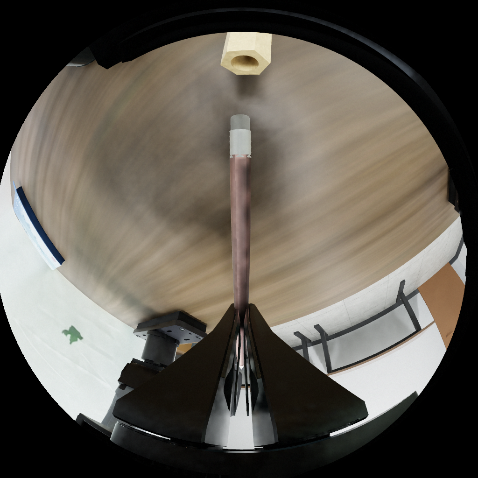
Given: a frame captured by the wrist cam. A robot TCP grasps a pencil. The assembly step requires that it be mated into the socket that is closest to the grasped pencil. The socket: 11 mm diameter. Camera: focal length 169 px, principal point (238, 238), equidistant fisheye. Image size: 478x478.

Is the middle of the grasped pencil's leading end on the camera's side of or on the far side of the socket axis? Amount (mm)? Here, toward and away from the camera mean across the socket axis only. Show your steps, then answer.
Leading end at (240, 116), socket at (244, 63)
Gap along the axis ≈ 26.9 mm
Pushed straight in, it lands at (246, 63)
Its miss has a component of 0.1 px towards the camera
Scale that way ≈ 1.38 px/mm
Offset = 0.1 / 1.38 = 0.1 mm
Final answer: Camera's side, 0.1 mm
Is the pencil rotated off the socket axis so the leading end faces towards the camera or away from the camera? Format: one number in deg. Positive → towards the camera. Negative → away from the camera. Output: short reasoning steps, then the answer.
If it were straight, the pencil would be seen about 67° from end-on
It's seen about 73° from end-on
Its back end leans 73 - 67 = 6° away from the camera, so its leading end points towards the camera
Final answer: 6
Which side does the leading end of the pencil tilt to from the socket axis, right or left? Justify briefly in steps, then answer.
Leading end at (240, 116)
50 mm back along its center line: (241, 243)
If it were straight, that would be at (228, 248)
The difference has a component of 12.9 px right
At about 2.5 px/mm, that's 12.9 / 2.5 = 5.2 mm
Its back end leans asin(5.2 / 50) = 6° that way, so its leading end points left
Final answer: Left
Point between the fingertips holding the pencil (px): (241, 312)
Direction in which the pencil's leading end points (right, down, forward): [-0.01, -0.91, -0.42]
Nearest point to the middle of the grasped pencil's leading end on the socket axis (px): (238, 116)
